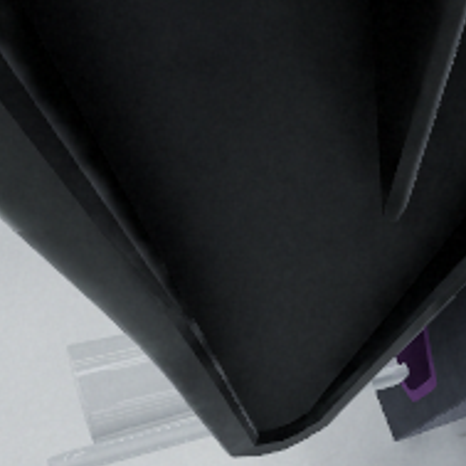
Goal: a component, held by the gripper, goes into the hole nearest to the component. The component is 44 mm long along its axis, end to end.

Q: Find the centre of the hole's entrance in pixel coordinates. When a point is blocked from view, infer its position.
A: [398, 329]
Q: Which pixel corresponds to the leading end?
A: [384, 333]
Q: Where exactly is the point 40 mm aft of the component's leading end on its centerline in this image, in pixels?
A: [79, 409]
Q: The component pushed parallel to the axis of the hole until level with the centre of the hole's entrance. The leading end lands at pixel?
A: [395, 330]
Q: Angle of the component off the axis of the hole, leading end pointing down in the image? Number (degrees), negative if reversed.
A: -1
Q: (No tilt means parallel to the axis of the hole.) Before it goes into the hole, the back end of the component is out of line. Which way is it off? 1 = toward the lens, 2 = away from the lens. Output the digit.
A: 2
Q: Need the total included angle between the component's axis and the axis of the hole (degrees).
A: 3 degrees
